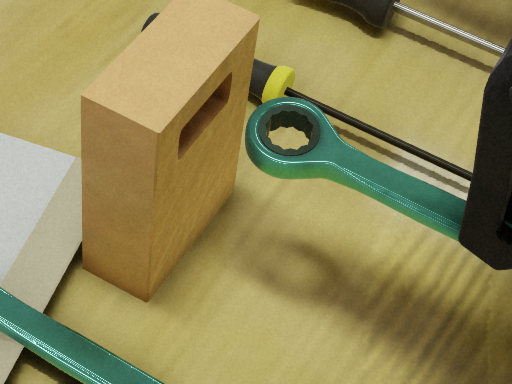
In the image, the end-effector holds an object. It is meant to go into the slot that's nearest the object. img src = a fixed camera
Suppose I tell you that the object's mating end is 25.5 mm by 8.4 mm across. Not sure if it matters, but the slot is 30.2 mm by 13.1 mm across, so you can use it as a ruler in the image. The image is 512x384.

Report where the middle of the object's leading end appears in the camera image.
(250, 119)
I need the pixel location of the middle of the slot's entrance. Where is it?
(205, 115)
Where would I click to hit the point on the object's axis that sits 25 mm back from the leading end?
(325, 155)
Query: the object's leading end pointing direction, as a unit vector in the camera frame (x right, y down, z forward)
[-0.87, -0.43, 0.22]
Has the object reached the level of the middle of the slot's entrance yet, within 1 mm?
no
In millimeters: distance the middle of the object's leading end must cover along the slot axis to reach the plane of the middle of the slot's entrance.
10.1 mm
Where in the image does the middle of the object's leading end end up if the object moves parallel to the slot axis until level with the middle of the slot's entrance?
(220, 105)
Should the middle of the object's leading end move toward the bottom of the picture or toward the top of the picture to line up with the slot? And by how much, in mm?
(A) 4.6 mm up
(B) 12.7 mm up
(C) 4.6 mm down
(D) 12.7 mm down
C
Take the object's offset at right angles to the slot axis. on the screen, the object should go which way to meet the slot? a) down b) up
a
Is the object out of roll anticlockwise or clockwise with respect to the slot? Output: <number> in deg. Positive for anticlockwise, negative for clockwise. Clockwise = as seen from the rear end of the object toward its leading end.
8
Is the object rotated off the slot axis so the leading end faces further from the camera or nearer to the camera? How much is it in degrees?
0°
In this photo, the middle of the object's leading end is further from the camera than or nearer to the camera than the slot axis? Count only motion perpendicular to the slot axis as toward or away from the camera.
further
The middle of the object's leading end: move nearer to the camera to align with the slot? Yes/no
yes
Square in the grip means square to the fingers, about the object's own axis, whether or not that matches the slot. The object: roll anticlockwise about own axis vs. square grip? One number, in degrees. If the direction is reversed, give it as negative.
8
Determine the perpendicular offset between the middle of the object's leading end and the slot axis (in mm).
10.4
